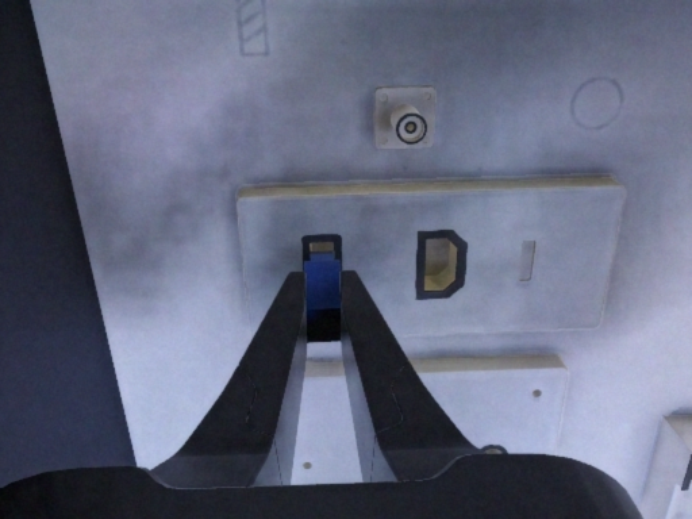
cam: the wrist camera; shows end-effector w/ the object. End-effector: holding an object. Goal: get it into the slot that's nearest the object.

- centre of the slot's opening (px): [323, 270]
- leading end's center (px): [323, 279]
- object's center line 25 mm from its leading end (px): [324, 324]
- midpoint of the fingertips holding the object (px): [319, 283]
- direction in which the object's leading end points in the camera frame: [-0.05, -0.42, 0.91]
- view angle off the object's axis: 27 degrees
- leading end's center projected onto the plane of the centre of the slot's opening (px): [323, 262]

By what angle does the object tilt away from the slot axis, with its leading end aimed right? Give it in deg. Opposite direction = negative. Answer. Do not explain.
-1

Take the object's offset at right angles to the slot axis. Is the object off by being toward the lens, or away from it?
Toward the lens, 2.8 mm.

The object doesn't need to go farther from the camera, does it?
Yes, it does.

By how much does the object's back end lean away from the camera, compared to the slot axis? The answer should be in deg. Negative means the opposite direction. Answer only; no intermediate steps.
0

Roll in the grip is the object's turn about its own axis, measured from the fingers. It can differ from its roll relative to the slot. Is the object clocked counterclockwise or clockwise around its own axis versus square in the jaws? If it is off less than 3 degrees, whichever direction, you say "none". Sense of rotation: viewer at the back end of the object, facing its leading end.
none
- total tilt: 1 degree
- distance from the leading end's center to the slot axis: 2.8 mm
